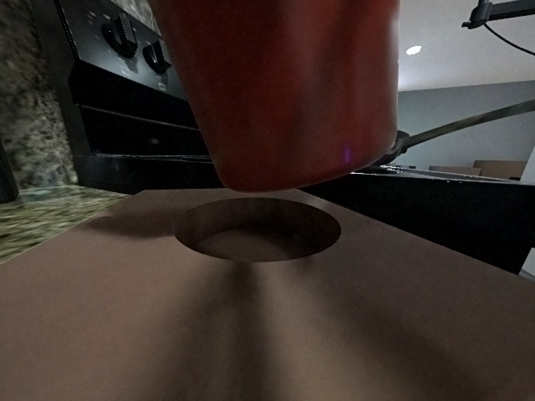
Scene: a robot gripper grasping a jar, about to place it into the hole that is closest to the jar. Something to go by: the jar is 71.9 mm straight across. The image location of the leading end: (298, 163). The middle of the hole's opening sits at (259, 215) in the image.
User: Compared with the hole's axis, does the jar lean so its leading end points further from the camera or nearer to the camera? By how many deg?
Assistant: Further, 9°

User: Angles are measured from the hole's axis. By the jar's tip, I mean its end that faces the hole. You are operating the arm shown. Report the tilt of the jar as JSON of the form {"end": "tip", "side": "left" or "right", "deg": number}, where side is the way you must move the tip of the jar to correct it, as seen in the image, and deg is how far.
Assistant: {"end": "tip", "side": "left", "deg": 17}

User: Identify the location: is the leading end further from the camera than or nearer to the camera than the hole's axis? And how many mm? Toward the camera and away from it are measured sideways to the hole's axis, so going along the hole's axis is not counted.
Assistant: Further, 3.1 mm

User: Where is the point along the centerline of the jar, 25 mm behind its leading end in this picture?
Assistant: (286, 104)

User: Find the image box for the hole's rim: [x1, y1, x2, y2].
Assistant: [172, 197, 340, 262]

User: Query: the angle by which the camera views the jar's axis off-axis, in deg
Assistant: 78°

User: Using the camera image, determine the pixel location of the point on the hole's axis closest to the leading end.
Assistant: (260, 162)

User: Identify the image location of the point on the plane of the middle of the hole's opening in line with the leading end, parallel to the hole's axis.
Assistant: (294, 215)
